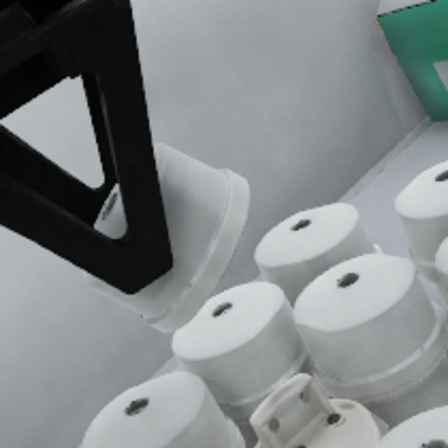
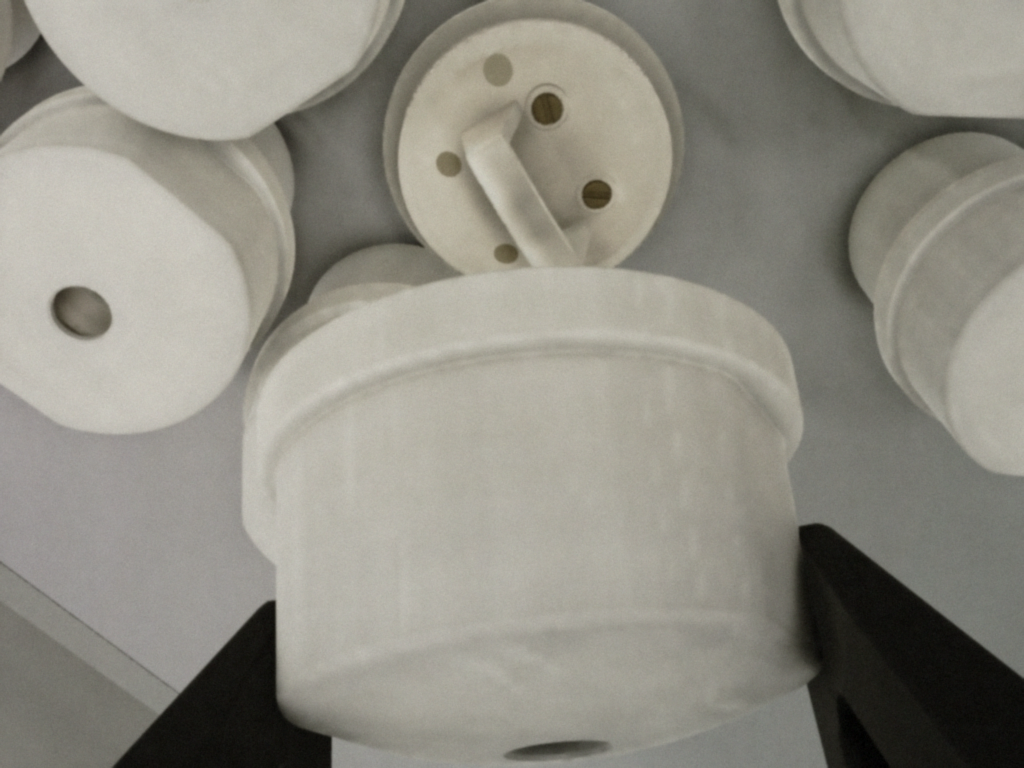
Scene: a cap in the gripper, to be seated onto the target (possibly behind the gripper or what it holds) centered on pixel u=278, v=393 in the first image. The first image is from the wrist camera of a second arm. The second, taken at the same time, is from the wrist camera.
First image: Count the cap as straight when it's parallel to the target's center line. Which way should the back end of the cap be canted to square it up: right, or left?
It should be canted right.
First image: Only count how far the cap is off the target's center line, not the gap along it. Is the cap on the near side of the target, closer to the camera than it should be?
No
